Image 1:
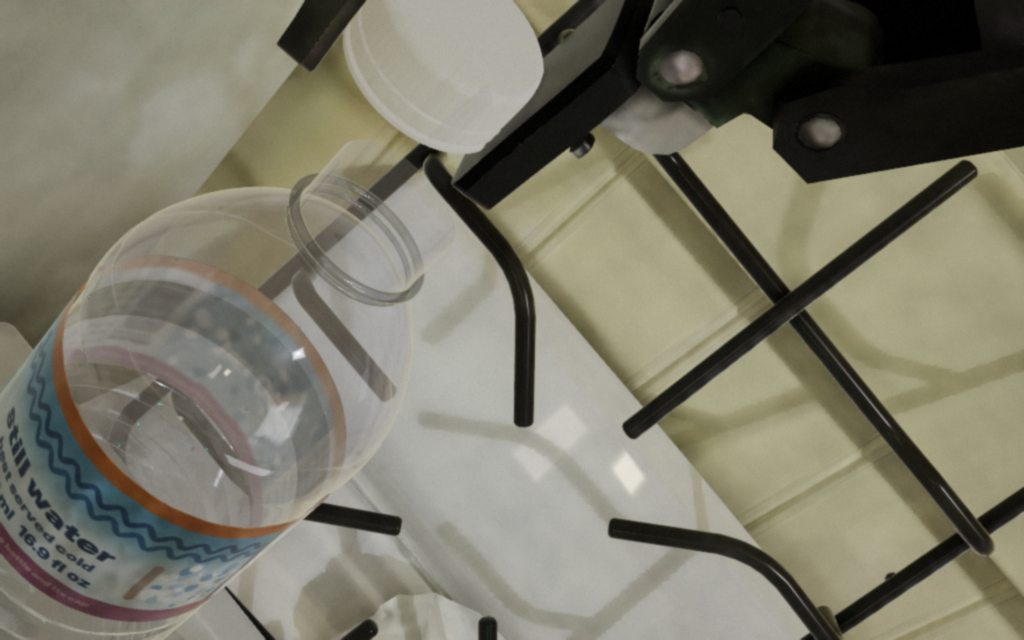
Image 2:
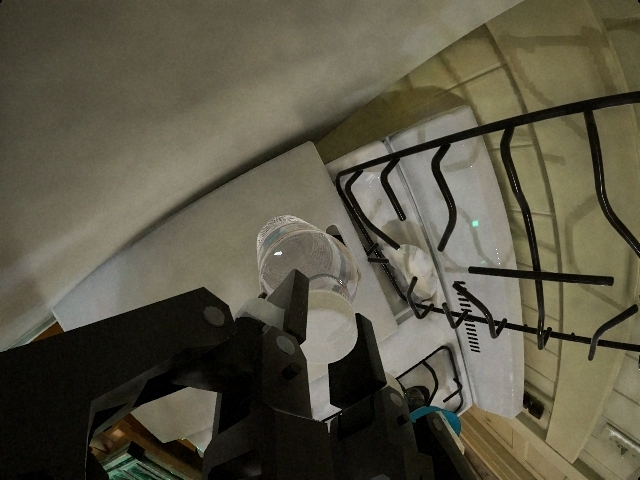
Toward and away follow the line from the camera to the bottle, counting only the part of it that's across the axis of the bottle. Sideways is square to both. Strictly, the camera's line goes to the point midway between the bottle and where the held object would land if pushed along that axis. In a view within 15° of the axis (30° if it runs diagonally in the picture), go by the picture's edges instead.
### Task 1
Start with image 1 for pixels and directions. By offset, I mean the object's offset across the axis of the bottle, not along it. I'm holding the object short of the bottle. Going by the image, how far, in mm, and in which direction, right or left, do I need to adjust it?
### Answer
10 mm, right
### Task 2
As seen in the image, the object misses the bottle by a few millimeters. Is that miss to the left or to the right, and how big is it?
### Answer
To the left, 10 mm
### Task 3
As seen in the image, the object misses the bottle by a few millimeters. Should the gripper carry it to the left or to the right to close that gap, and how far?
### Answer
To the right, 10 mm
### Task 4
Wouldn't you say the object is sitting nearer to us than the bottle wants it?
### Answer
Yes
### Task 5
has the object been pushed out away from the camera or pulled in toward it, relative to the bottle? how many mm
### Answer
pulled in toward the camera, 3 mm
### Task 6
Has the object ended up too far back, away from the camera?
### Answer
No
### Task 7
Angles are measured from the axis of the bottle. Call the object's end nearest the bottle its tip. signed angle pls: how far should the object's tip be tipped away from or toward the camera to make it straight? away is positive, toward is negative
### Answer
-15.5°
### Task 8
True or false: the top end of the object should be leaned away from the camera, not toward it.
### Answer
True
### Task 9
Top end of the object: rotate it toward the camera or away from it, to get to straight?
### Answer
Away
